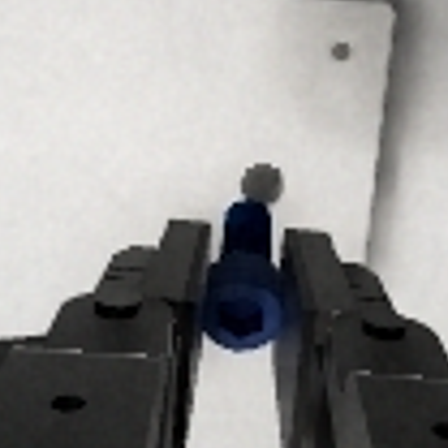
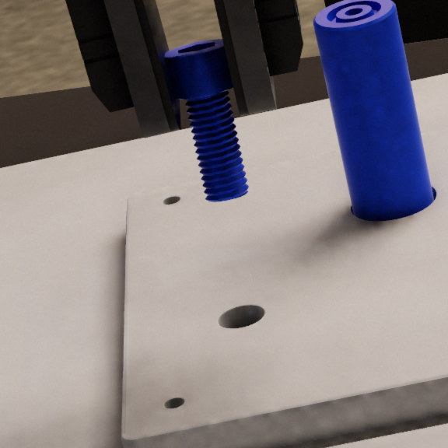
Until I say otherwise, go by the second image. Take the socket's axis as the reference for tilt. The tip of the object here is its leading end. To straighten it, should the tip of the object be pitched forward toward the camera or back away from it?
The tip should be pitched back away from the camera.
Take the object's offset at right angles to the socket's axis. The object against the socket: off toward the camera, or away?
toward the camera
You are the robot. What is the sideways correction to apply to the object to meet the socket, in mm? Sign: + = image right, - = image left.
-3 mm
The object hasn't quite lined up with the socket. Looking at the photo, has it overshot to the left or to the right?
It has overshot to the right.
